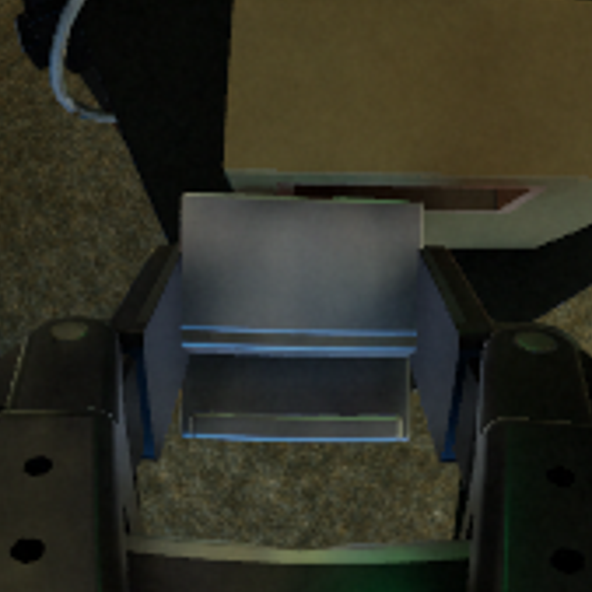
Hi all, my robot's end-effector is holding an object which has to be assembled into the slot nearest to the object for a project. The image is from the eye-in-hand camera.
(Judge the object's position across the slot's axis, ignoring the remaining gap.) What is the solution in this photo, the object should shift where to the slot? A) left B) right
B
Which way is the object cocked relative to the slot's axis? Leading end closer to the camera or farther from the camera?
Farther
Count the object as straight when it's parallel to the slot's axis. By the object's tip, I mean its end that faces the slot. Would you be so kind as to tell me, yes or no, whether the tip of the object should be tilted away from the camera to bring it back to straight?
No
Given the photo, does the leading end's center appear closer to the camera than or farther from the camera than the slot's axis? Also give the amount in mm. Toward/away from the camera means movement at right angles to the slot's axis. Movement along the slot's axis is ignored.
Can't tell exactly from this view: somewhere between 10.0 mm closer and 2.0 mm farther. A closer look or another angle would help.
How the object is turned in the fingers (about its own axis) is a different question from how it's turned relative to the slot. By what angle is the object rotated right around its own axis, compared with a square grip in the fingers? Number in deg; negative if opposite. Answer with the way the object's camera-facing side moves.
2.3
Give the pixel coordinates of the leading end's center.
(301, 212)
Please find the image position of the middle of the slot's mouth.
(406, 199)
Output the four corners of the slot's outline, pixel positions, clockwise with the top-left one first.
(292, 184), (532, 188), (497, 211), (291, 208)
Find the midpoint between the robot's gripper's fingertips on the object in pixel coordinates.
(300, 290)
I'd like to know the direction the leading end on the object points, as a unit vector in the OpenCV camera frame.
[0.01, -0.93, 0.38]
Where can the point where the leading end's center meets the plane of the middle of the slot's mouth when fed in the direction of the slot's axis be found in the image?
(301, 197)
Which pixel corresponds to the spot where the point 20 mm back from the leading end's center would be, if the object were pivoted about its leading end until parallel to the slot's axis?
(300, 318)
